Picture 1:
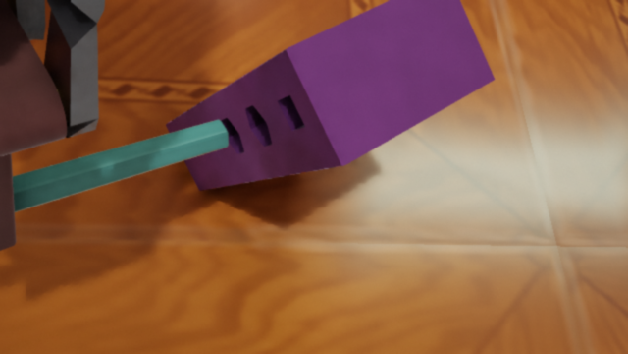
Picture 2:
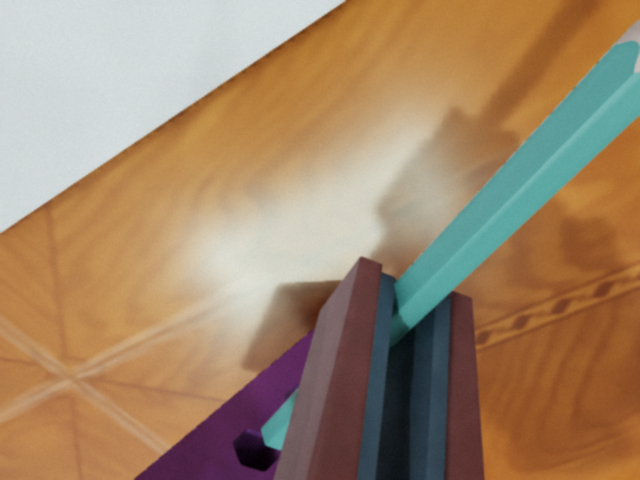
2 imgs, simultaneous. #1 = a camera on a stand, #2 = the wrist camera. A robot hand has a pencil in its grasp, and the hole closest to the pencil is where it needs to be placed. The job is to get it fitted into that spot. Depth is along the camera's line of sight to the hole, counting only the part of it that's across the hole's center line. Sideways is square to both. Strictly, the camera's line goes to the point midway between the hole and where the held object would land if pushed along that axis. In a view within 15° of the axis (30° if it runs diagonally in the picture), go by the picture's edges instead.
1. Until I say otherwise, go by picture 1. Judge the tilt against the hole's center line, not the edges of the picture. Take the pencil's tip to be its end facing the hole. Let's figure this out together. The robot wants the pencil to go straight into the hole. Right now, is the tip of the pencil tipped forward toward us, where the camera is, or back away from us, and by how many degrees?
Back away from us, 11.1 degrees.

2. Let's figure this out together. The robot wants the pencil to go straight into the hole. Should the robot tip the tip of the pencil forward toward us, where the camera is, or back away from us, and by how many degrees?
Forward toward us, 11.1 degrees.

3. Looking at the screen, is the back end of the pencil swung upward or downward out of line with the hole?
upward

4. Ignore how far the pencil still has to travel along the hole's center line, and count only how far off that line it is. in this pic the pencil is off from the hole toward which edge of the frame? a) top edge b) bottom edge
a

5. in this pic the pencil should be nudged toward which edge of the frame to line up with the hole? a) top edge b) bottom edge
b

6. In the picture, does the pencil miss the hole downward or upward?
It misses upward in the picture.
